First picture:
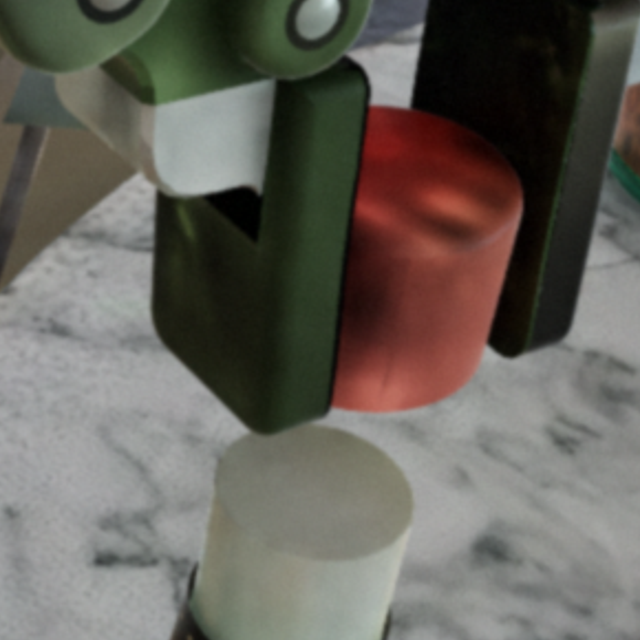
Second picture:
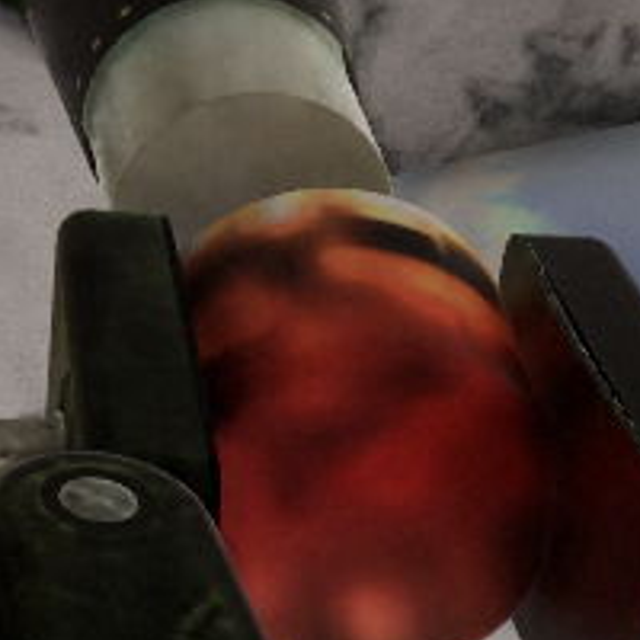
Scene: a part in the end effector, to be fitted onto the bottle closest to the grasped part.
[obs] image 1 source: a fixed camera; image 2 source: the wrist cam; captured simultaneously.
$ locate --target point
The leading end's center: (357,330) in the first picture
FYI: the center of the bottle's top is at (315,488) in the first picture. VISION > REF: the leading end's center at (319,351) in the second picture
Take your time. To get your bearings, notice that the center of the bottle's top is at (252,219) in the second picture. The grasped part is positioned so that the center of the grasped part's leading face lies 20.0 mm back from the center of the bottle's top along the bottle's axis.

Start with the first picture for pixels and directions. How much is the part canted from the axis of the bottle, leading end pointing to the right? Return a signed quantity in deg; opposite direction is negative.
2
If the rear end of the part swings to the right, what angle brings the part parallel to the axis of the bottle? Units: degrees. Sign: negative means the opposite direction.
2
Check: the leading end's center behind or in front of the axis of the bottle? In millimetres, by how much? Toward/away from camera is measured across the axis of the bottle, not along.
behind, 2 mm
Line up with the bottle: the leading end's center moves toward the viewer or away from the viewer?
toward
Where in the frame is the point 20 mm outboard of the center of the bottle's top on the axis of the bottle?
(348,339)
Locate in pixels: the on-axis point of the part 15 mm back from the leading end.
(379,205)
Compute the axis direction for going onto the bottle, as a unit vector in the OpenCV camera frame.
[-0.12, 0.77, 0.63]
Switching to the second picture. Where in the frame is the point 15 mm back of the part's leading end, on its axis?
(352,474)
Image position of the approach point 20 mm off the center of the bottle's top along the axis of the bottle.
(296,359)
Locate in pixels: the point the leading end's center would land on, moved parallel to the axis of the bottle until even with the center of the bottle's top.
(273,211)
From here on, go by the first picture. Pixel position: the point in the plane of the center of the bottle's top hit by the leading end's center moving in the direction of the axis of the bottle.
(323,480)
